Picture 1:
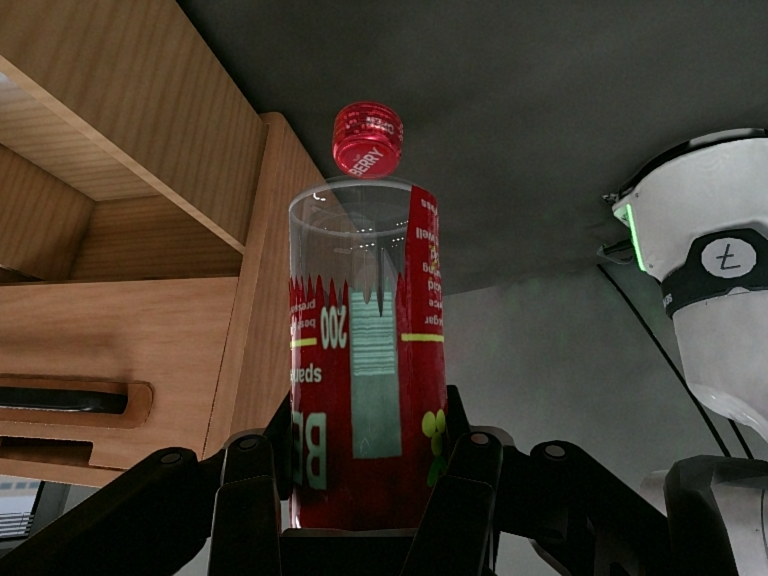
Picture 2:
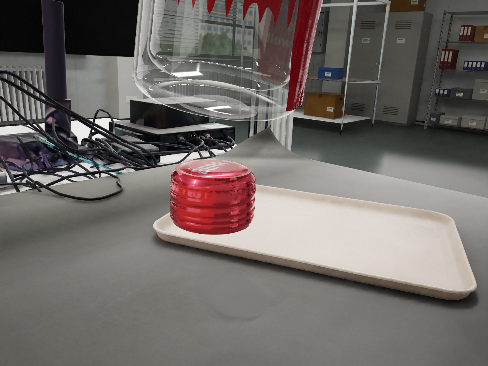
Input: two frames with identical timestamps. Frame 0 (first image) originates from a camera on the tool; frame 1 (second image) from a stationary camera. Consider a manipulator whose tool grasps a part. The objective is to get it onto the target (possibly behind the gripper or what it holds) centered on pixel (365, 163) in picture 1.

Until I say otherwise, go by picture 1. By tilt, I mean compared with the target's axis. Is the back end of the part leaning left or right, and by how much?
Right, 6°
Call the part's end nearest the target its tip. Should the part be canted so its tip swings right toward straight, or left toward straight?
Right
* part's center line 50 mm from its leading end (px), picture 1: (367,337)
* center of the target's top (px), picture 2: (213,165)
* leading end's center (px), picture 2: (216,98)
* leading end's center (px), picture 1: (363,201)
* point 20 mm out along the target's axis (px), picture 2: (215,103)
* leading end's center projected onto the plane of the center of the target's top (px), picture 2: (214,161)
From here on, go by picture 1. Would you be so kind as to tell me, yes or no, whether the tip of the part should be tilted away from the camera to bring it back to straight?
Yes
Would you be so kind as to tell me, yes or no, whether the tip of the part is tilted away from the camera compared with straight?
No
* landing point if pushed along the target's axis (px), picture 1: (367,155)
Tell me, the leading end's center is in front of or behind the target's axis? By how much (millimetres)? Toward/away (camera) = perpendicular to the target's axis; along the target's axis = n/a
in front, 5.0 mm
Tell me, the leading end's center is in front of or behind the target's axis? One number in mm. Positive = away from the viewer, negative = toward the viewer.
-5.0
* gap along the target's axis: 21.0 mm
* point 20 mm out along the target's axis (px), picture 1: (362,206)
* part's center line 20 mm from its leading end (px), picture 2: (225,34)
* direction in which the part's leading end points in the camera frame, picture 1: [-0.04, -0.98, 0.19]
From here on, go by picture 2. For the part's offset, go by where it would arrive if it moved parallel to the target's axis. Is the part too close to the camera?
No.
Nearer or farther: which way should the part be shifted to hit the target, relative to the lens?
Nearer
